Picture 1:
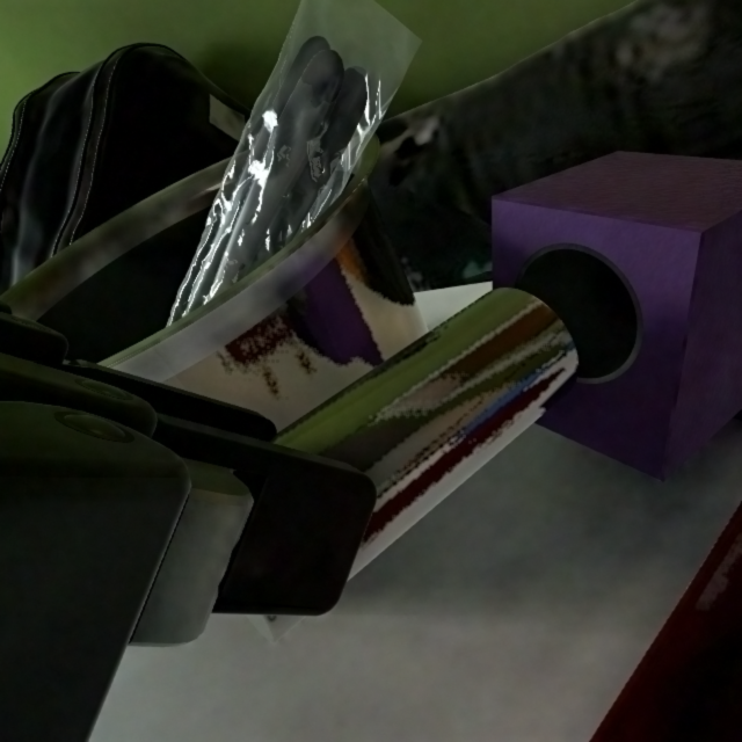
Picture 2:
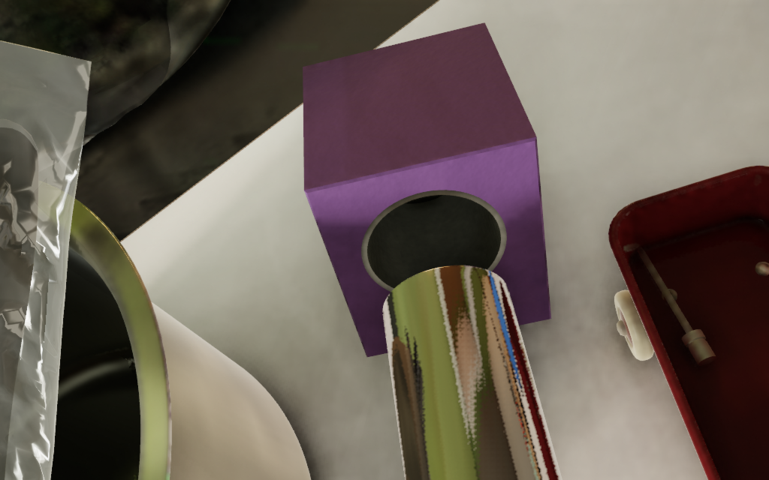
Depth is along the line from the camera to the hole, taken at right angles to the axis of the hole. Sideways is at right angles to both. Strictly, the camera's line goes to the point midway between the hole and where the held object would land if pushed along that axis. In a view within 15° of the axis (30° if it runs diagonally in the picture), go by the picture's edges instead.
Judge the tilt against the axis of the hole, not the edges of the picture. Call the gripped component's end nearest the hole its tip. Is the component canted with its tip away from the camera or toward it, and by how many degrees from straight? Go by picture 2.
Tip toward the camera, 8°
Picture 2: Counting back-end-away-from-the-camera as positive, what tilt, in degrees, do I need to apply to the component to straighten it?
-8 degrees
